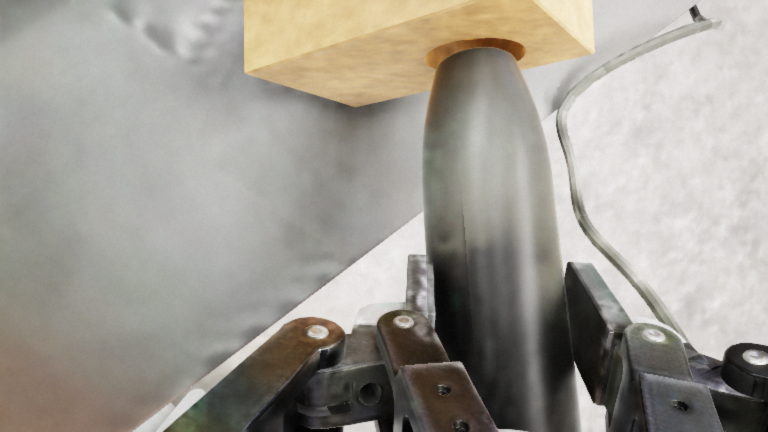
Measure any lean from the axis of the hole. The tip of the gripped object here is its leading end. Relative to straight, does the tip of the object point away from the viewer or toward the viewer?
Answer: away
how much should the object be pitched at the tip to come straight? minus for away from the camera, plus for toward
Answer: +8°
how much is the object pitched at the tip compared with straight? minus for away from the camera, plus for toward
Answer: -8°
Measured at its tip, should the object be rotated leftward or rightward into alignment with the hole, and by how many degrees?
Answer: Rightward, 3°
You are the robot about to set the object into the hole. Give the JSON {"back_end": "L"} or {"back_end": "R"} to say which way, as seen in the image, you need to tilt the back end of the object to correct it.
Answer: {"back_end": "L"}
